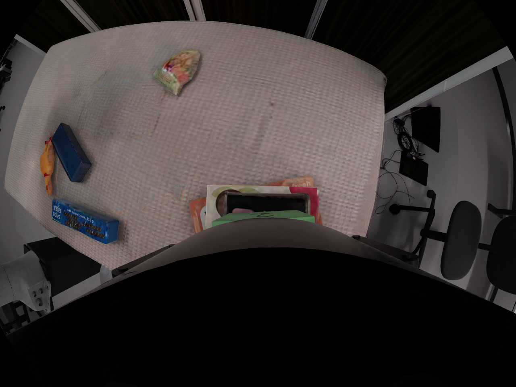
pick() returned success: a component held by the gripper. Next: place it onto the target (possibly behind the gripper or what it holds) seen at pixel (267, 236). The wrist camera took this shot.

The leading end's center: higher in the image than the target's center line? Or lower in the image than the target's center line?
Lower
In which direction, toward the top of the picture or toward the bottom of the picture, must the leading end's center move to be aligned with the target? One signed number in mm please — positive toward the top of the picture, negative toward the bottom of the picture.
+8.8
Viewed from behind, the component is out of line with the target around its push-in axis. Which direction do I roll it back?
Clockwise
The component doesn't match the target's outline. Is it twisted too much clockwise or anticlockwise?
anticlockwise
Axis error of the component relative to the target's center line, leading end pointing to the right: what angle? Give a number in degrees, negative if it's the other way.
+3
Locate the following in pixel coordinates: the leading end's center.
x=264, y=245
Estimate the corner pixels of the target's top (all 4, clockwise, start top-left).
x=223, y=197, x=310, y=198, x=306, y=270, x=224, y=270
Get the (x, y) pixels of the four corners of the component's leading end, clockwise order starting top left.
x=228, y=213, x=297, y=209, x=298, y=274, x=233, y=277
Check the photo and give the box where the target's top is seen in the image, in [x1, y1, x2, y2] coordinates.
[223, 197, 310, 270]
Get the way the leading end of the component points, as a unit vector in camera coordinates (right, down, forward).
[0.02, 0.02, 1.00]
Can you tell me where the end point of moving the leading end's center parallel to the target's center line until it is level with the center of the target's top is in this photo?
x=264, y=244
